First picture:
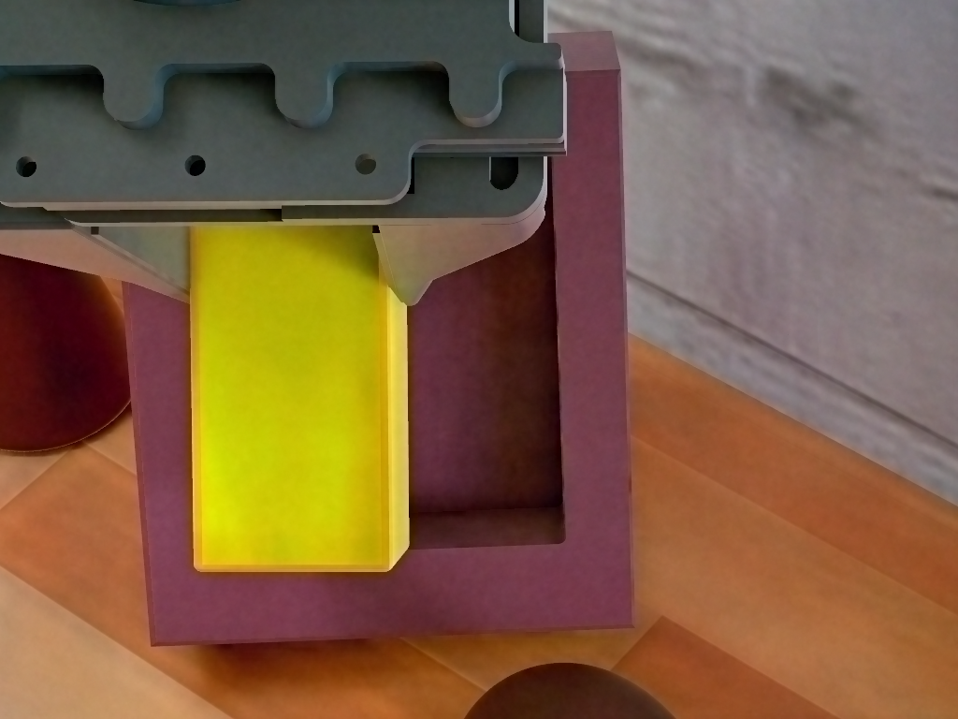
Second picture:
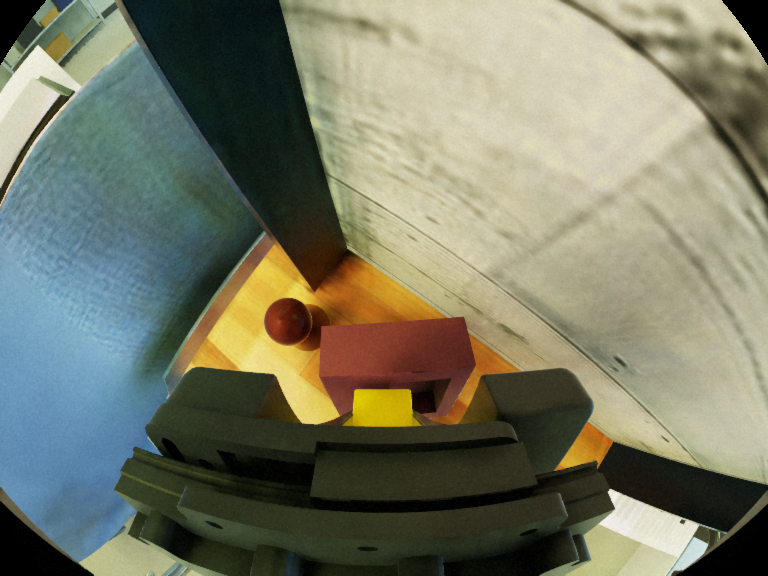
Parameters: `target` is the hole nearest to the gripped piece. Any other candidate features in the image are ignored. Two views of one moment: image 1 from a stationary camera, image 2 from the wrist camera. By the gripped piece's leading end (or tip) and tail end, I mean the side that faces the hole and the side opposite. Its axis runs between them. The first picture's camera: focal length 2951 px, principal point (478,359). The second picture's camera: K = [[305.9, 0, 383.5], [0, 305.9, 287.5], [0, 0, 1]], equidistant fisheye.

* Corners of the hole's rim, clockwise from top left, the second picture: (389,383), (451,378), (436,412), (389,416)

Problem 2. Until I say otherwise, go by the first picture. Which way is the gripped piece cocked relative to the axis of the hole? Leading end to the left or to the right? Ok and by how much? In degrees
5 degrees right

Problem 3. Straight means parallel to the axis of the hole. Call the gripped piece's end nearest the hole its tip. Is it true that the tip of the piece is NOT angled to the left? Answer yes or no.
yes
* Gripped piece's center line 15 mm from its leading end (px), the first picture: (301,359)
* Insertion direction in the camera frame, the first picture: [0.00, -0.30, 0.95]

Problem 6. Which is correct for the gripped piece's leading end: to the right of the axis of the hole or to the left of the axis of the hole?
Left
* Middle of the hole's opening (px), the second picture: (416,400)

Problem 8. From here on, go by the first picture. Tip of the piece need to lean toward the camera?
Yes

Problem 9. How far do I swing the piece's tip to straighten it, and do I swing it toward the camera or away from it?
14°, toward the camera
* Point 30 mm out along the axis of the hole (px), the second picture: (422,447)
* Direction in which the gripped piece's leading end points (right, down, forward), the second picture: [0.00, -0.58, 0.81]
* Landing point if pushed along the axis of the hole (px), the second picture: (381,401)

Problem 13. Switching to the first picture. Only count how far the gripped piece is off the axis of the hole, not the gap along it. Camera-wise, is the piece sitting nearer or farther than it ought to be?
nearer
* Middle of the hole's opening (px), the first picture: (454,355)
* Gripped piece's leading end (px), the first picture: (313,354)
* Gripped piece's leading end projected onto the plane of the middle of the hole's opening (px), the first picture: (317,333)
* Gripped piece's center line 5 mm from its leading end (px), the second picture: (383,425)
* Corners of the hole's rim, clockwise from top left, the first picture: (337,160), (553,151), (566,543), (359,551)
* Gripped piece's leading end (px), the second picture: (383,417)

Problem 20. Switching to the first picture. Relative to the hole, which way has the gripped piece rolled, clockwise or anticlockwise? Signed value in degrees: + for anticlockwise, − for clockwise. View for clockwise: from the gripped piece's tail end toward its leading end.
-1

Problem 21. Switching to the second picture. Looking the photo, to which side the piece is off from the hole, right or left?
Left

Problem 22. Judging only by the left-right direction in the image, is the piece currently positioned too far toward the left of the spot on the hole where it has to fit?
Yes
